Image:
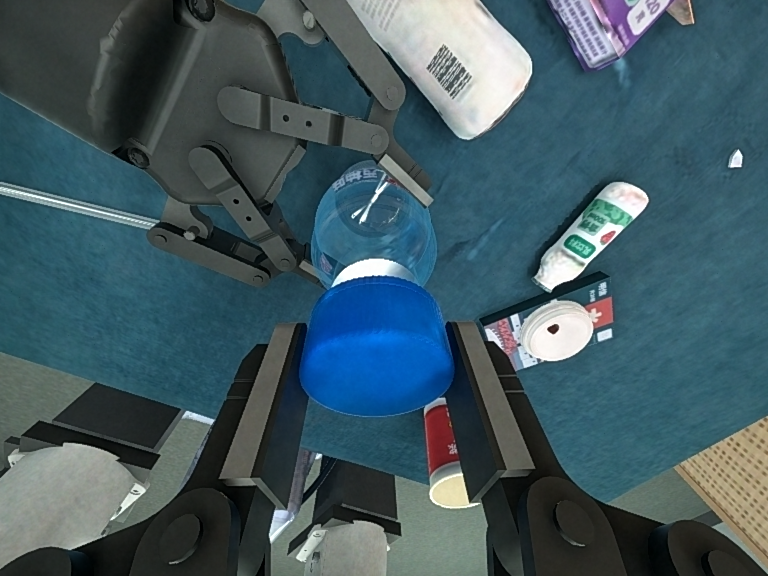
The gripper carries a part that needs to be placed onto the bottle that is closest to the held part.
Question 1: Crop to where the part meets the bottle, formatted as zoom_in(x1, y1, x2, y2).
zoom_in(270, 200, 470, 400)
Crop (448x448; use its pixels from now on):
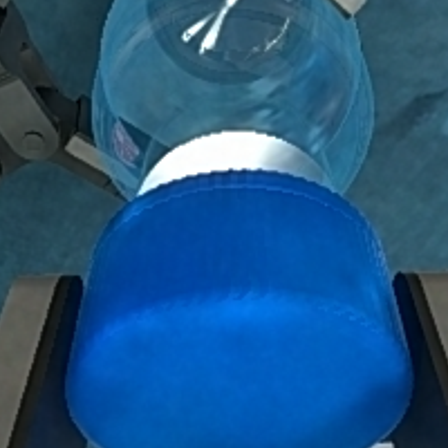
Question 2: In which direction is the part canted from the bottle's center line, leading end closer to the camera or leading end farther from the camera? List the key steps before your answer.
If it were straight, the part would be seen about 36° from end-on
It's seen about 49° from end-on
Its tail end leans 49 - 36 = 13° farther from the camera, so its leading end points closer to the camera
Answer: closer
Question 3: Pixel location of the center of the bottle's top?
(237, 228)
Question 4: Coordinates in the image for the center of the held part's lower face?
(238, 280)
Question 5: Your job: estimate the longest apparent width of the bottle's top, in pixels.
209
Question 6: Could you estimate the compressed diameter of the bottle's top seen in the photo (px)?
179
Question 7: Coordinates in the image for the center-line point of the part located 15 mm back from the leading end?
(240, 374)
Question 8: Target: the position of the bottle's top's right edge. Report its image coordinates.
(342, 225)
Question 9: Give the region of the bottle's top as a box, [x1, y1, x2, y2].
[133, 131, 342, 310]
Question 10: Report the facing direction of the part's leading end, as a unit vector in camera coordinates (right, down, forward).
[-0.04, -0.65, 0.76]
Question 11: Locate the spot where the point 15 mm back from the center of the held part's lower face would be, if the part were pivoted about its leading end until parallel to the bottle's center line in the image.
(240, 356)
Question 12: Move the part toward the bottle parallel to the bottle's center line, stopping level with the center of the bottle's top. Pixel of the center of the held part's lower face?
(237, 227)
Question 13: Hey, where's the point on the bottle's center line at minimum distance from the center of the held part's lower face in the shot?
(239, 282)
